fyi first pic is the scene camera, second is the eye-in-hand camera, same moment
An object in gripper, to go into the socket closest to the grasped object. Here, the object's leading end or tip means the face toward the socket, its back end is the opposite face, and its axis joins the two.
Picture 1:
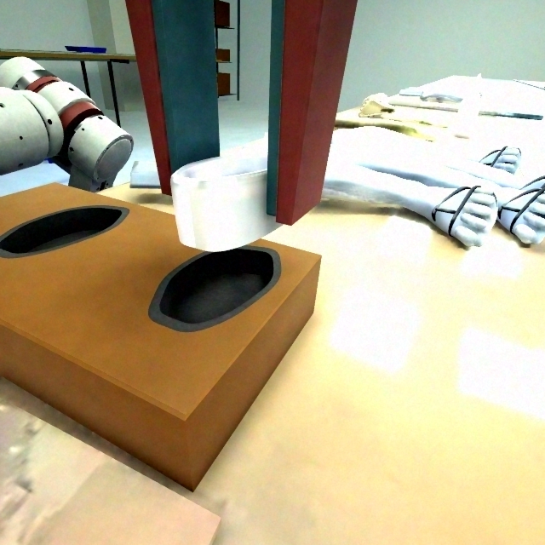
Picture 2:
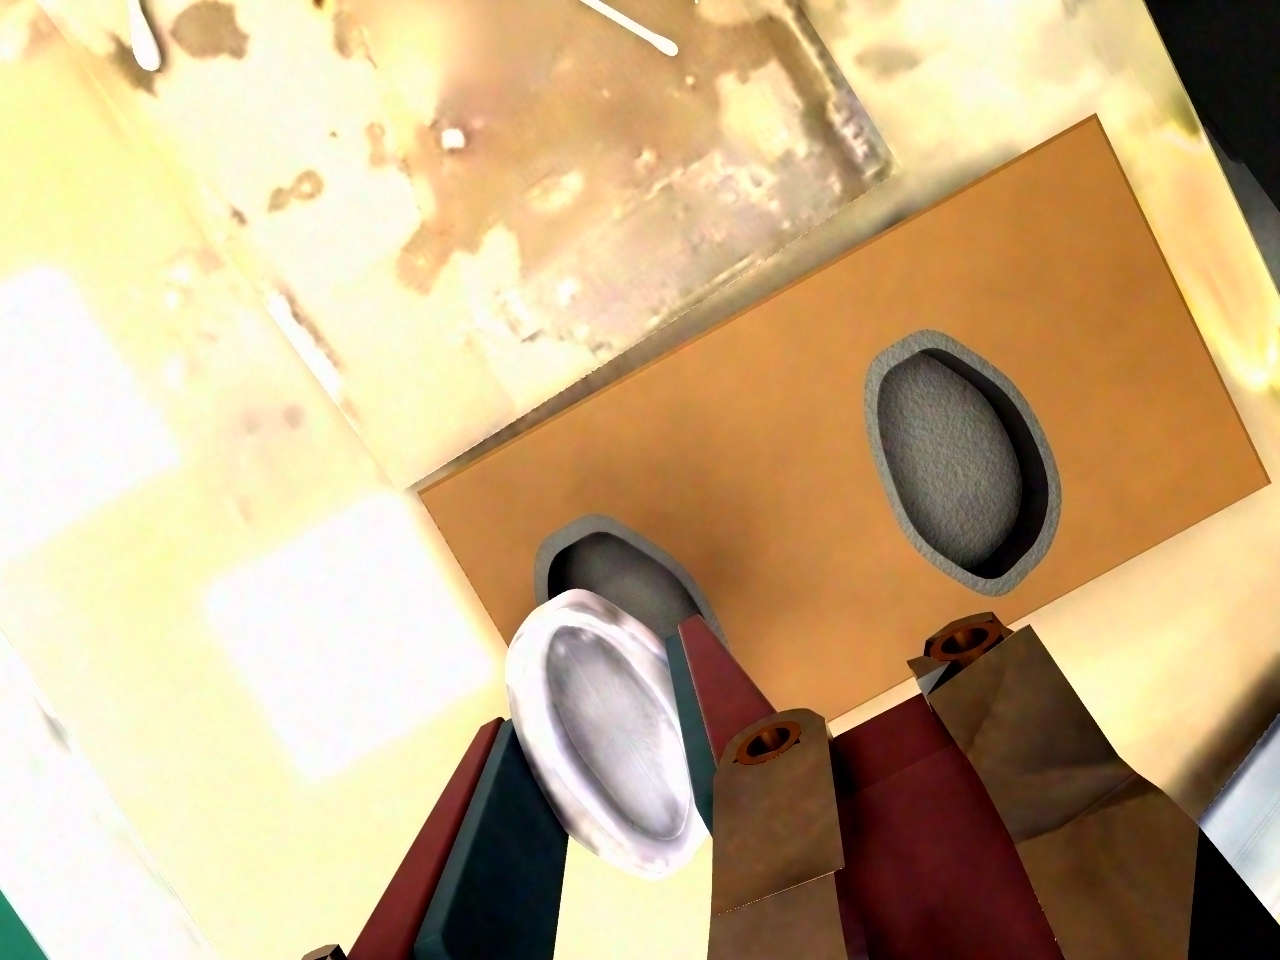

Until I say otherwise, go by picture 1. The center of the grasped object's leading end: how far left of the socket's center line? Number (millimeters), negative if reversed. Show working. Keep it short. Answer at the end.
Leading end at [241, 215], socket at [221, 278]
Gap along the axis ≈ 22.7 mm
Pushed straight in, it lands at [241, 279]
Its miss has a component of 19.7 px right
Scale that way ≈ 3.01 px/mm
Offset = 19.7 / 3.01 = 6.5 mm
So: -6.5

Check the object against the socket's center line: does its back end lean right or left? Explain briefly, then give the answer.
Leading end at [241, 215]
10 mm back along its center line: [241, 183]
If it were straight, that would be at [242, 183]
The difference has a component of 0.9 px left
At about 3.49 px/mm, that's 0.9 / 3.49 = 0.3 mm
Its back end leans asin(0.3 / 10) = 2° that way, so its leading end points right
So: left

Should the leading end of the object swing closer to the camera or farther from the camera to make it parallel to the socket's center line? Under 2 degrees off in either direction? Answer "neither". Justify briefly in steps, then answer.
Leading end at [241, 215]
10 mm back along its center line: [241, 183]
If it were straight, that would be at [242, 183]
The difference has a component of 0.1 px closer to the camera
At about 1.09 px/mm, that's 0.1 / 1.09 = 0.1 mm
Its back end leans asin(0.1 / 10) = 1° that way, so its leading end points farther from the camera
So: neither
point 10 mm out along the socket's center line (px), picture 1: [220, 252]
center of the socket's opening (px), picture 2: [635, 643]
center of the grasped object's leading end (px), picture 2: [617, 712]
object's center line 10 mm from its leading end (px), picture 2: [617, 733]
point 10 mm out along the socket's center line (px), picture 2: [636, 659]
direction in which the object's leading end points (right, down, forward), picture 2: [-0.02, -0.06, 1.00]
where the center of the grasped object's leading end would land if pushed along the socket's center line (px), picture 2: [618, 670]

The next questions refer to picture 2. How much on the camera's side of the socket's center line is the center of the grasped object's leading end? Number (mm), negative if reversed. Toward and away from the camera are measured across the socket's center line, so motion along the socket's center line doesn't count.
-5.5

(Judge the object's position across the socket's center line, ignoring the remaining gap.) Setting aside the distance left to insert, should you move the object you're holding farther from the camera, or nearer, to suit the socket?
Nearer
